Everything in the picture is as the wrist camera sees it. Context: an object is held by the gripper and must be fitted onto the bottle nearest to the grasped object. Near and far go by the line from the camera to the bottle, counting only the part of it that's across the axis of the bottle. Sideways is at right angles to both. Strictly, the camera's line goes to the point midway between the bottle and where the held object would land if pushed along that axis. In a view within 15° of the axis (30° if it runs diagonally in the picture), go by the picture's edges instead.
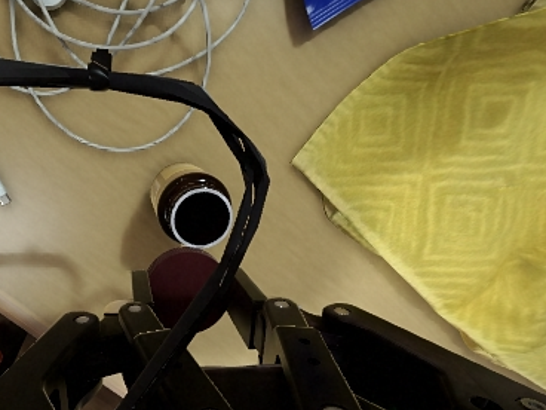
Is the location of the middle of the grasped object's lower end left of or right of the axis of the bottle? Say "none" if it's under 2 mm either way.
left
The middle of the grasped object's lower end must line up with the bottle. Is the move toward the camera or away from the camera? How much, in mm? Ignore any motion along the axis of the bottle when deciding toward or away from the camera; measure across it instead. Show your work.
Leading end at [184, 287], bottle at [201, 219]
Gap along the axis ≈ 34.4 mm
Pushed straight on, it lands at [175, 261]
Its miss has a component of 24.4 px away from the camera
Scale that way ≈ 1.63 px/mm
Offset = 24.4 / 1.63 = 15.0 mm
Answer: toward, 15.0 mm
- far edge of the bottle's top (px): [215, 245]
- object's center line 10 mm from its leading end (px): [188, 294]
